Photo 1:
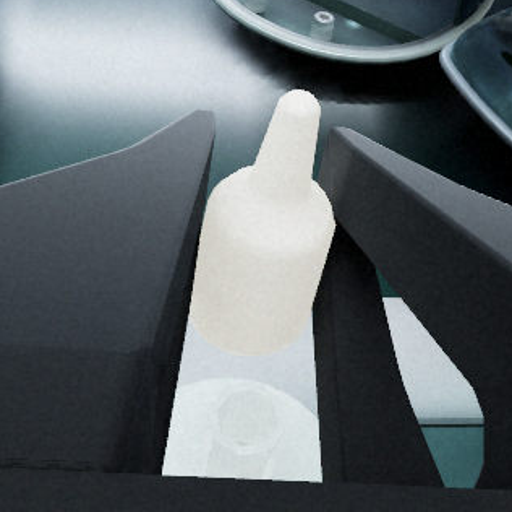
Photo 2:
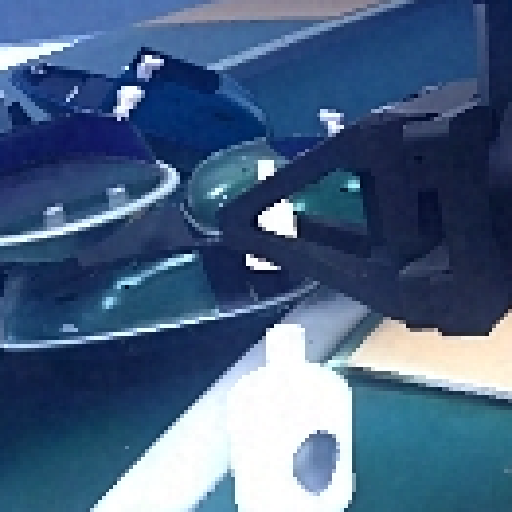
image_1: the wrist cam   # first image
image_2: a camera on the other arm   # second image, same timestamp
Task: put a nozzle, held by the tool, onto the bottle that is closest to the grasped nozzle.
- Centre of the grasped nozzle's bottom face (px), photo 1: [248, 303]
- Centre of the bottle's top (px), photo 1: [246, 416]
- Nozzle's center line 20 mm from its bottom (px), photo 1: [270, 200]
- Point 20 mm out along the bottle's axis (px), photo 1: [263, 345]
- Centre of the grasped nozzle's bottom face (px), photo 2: [272, 260]
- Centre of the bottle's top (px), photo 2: [284, 331]
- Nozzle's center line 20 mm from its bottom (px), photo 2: [267, 206]
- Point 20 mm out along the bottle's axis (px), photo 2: [280, 281]
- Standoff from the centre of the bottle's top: 28.9 mm
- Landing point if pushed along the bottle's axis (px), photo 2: [278, 335]
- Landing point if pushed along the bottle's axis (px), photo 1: [226, 412]
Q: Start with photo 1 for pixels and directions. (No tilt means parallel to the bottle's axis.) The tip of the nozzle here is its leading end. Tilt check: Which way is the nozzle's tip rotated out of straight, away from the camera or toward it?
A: The tip is rotated 2° toward the camera.
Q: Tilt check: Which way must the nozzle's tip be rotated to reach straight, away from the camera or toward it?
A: The tip must be rotated 2° away from the camera.
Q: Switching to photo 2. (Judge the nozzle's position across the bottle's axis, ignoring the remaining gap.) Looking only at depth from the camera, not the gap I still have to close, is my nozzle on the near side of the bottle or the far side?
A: It's on the near side.
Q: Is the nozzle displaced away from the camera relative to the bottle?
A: No
